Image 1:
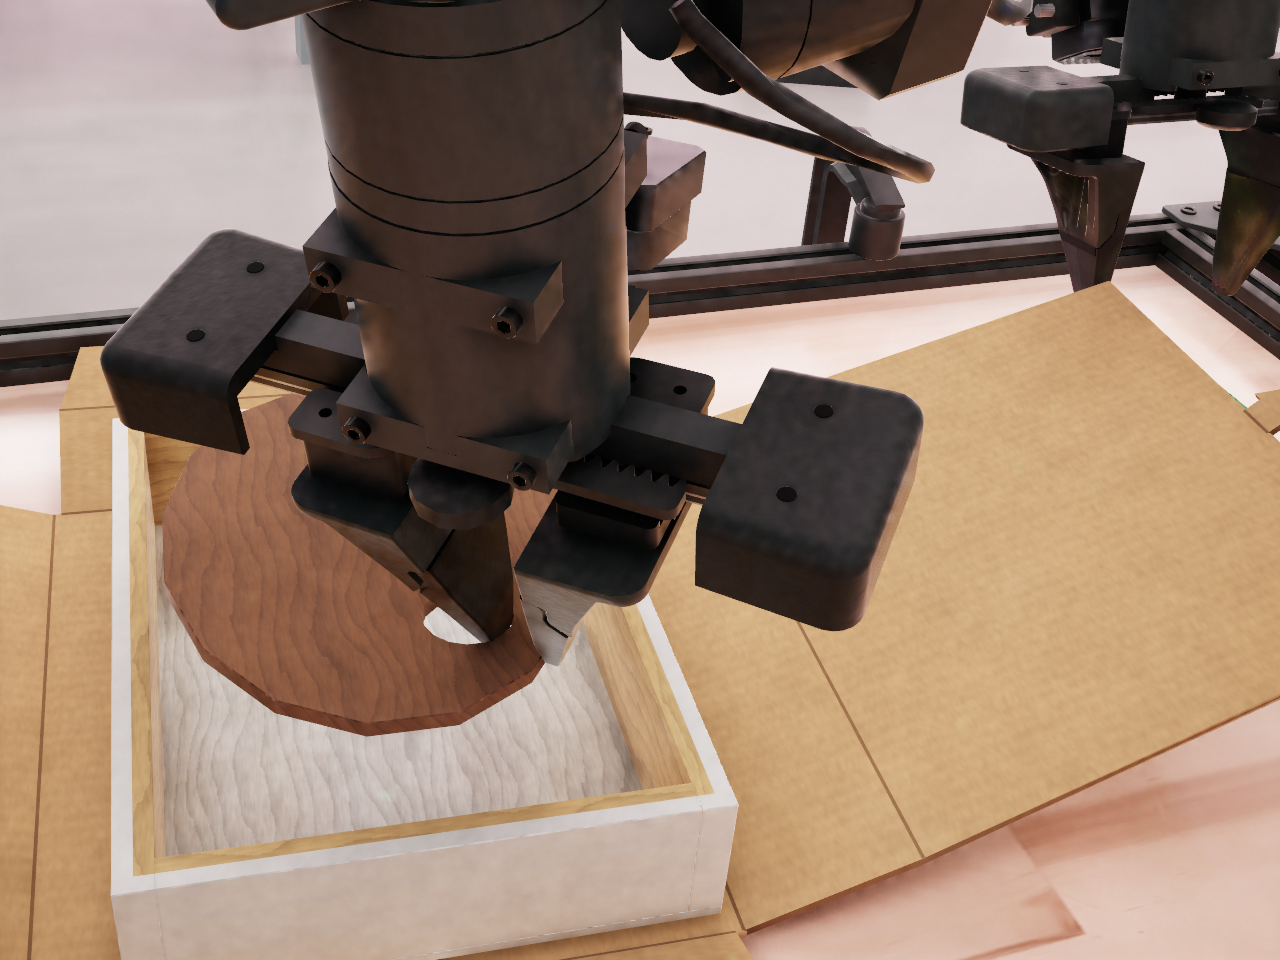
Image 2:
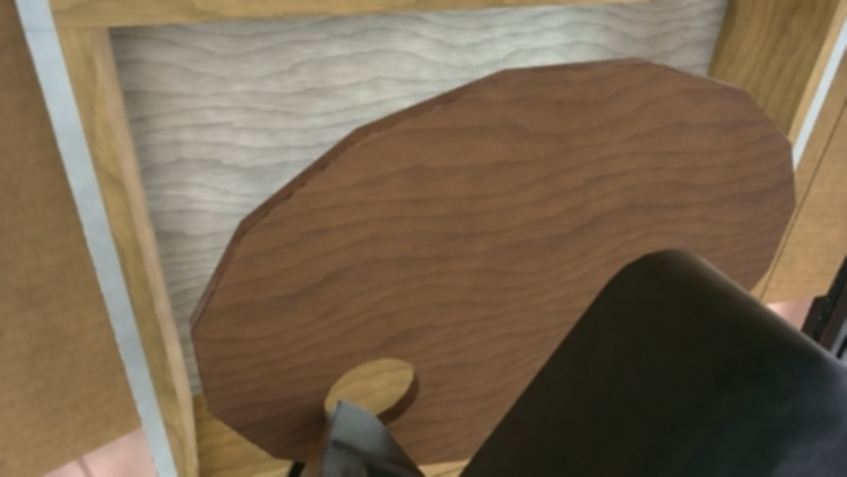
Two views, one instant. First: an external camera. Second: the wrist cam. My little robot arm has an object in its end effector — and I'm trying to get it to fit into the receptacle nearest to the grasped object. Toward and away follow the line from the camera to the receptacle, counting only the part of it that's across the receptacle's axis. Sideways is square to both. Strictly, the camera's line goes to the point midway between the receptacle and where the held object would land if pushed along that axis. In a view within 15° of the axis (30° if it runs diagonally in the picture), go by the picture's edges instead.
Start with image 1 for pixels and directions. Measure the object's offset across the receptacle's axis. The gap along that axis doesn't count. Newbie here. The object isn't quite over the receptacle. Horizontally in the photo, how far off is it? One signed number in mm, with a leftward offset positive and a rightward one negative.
+3.4 mm

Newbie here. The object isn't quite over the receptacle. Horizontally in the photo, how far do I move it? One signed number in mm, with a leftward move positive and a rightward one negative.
-3.4 mm

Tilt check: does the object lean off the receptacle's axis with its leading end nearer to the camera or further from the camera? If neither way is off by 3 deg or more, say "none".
none

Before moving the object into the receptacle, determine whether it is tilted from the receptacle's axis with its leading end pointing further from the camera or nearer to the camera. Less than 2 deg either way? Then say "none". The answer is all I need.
none

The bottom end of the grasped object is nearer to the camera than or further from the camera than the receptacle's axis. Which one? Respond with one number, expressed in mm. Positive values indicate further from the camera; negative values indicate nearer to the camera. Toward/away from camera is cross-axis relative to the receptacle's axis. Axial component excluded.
-5.1

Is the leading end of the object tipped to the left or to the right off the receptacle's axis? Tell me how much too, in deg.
0 deg

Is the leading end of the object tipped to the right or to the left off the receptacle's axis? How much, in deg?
0 deg
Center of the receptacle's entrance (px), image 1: [384, 585]
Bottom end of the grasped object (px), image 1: [371, 540]
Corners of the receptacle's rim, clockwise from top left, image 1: [142, 431], [539, 402], [692, 783], [153, 859]
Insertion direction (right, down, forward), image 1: [-0.08, 0.82, 0.56]
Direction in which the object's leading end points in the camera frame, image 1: [-0.08, 0.83, 0.55]
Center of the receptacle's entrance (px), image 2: [510, 250]
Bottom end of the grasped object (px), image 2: [533, 284]
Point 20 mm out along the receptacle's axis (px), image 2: [545, 291]
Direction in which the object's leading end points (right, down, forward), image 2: [-0.38, -0.52, 0.77]
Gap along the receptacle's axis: 20.8 mm
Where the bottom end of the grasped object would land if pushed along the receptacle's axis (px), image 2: [496, 241]
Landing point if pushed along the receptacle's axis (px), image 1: [372, 597]
